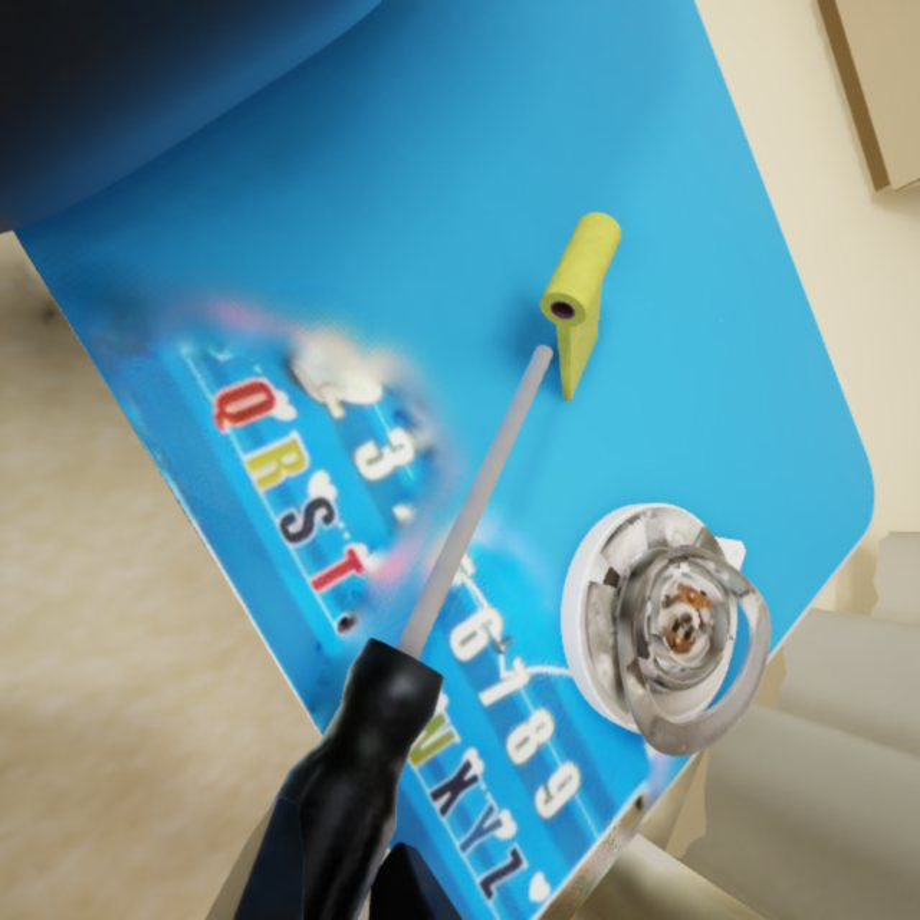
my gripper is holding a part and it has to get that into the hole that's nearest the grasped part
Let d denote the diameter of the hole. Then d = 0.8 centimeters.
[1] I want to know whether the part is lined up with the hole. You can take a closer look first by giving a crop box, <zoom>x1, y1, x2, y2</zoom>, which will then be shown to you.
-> <zoom>410, 260, 630, 480</zoom>
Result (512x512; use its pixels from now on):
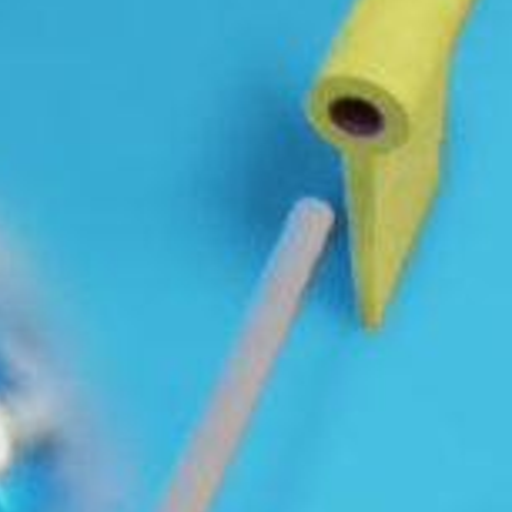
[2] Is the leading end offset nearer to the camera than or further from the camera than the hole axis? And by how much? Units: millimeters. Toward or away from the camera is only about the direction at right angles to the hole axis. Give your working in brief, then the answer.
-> Leading end at [314, 211], hole at [355, 116]
Gap along the axis ≈ 22.3 mm
Pushed straight in, it lands at [367, 95]
Its miss has a component of 23.8 px nearer to the camera
Scale that way ≈ 4.32 px/mm
Offset = 23.8 / 4.32 = 5.5 mm
So: 5.5 mm nearer
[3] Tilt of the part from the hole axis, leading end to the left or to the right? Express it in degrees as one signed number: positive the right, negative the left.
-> 0
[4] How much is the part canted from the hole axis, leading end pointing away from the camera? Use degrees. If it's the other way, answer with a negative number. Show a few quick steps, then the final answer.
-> If it were straight, the part would be seen about 57° from end-on
It's seen about 47° from end-on
Its back end leans 57 - 47 = 10° nearer to the camera, so its leading end points further from the camera
So: 10
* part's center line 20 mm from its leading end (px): [268, 312]
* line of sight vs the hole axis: 52°
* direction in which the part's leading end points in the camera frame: [0.39, -0.80, 0.46]
